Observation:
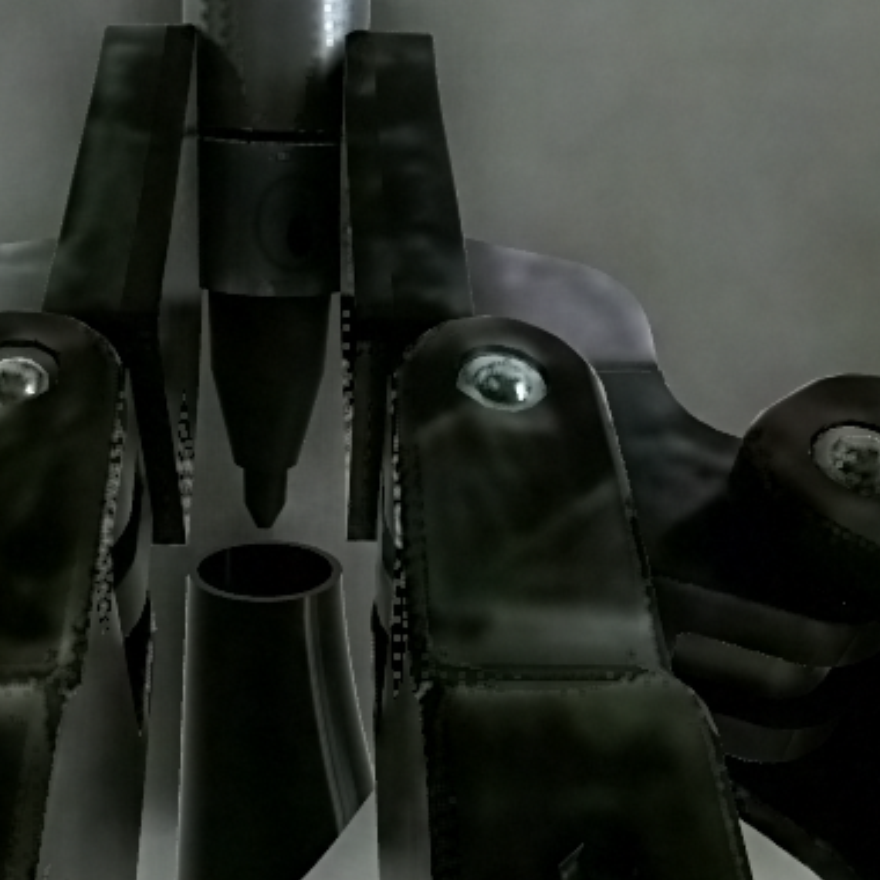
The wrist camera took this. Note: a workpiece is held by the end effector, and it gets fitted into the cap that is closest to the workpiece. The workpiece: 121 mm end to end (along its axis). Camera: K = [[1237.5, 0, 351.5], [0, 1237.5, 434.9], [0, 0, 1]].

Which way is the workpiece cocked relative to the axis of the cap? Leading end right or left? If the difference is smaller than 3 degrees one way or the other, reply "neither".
neither
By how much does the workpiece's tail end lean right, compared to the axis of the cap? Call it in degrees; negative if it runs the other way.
1
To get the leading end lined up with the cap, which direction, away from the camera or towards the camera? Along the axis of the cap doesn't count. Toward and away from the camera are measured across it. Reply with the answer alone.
Away
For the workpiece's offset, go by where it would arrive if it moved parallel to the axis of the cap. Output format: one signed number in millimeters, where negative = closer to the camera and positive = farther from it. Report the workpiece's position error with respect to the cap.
-7
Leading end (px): [264, 528]
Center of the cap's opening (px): [265, 569]
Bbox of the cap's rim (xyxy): [197, 544, 332, 597]
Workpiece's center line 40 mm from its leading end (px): [274, 86]
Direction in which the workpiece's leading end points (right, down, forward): [-0.04, 0.95, 0.31]
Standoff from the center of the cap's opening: 7 mm
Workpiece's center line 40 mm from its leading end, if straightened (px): [266, 86]
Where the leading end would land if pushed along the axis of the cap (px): [263, 600]
